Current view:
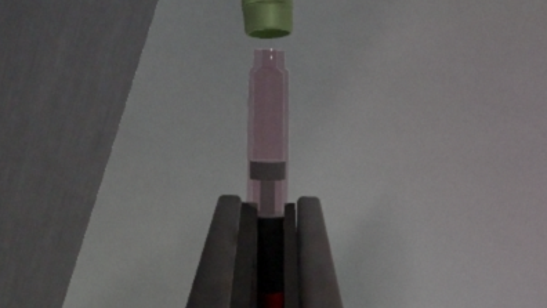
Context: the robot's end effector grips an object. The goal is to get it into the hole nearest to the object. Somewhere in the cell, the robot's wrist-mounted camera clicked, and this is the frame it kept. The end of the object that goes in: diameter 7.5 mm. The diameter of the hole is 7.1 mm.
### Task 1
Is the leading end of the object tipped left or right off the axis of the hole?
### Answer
Right
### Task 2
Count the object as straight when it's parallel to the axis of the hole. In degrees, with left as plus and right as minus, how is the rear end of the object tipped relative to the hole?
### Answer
+4°
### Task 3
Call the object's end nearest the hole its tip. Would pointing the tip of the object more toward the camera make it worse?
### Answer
Yes
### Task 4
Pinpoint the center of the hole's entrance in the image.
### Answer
[269, 33]
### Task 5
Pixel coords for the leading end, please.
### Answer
[269, 49]
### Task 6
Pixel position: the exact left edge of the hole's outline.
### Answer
[248, 34]
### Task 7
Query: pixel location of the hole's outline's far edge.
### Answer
[269, 38]
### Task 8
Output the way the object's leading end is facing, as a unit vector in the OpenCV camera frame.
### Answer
[0.03, -0.98, -0.17]
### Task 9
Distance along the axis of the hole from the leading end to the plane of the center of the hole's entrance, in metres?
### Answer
0.0021 m
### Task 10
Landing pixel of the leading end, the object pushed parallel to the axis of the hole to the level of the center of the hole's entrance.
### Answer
[268, 37]
